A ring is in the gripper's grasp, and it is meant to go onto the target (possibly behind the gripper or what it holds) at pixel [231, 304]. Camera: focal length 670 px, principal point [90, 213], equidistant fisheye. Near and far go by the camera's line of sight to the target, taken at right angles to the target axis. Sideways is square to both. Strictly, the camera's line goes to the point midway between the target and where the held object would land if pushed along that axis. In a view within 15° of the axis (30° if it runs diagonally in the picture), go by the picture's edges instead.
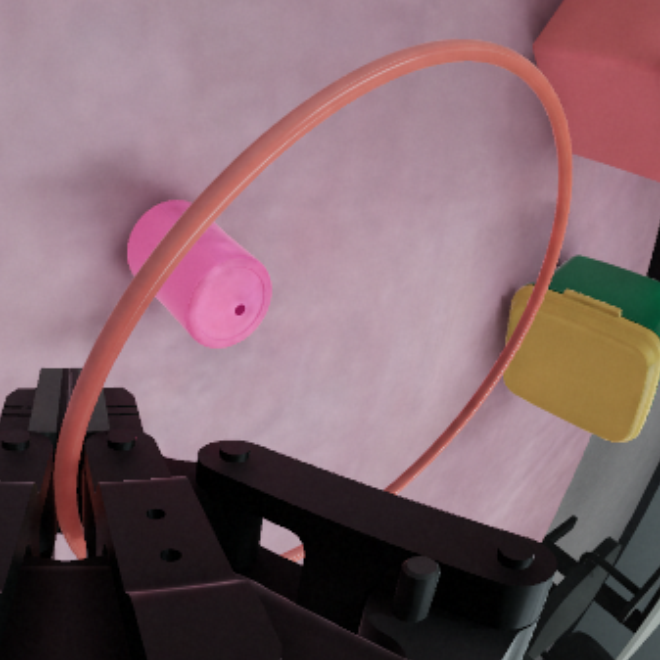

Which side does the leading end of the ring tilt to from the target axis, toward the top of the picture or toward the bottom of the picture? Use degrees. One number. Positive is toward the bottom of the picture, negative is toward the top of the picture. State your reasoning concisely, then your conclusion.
Leading end at [366, 367]
10 mm back along its center line: [396, 395]
If it were straight, that would be at [396, 389]
The difference has a component of 4.8 px toward the bottom of the picture
At about 4.82 px/mm, that's 4.8 / 4.82 = 1.0 mm
Its back end leans asin(1.0 / 10) = 6° that way, so its leading end points toward the top of the picture
Answer: -6
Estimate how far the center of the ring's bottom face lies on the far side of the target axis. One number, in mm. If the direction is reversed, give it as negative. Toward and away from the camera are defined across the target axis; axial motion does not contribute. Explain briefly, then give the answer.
Leading end at [366, 367], target at [231, 304]
Gap along the axis ≈ 49.0 mm
Pushed straight on, it lands at [247, 282]
Its miss has a component of 0.0 px further from the camera
Scale that way ≈ 2.73 px/mm
Offset = 0.0 / 2.73 = 0.0 mm
Answer: 0.0
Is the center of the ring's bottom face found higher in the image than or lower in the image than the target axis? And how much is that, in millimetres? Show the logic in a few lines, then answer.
Leading end at [366, 367], target at [231, 304]
Gap along the axis ≈ 49.0 mm
Pushed straight on, it lands at [247, 282]
Its miss has a component of 27.3 px toward the top of the picture
Scale that way ≈ 3.69 px/mm
Offset = 27.3 / 3.69 = 7.4 mm
Answer: Higher, 7.4 mm
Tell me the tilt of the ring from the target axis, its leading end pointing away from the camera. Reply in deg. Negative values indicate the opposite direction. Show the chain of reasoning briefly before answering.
If it were straight, the ring would be seen about 54° from end-on
It's seen about 63° from end-on
Its back end leans 63 - 54 = 9° further from the camera, so its leading end points nearer to the camera
Answer: -9
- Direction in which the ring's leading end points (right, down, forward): [-0.39, -0.45, 0.80]
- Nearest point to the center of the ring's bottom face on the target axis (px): [346, 395]
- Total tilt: 10 degrees
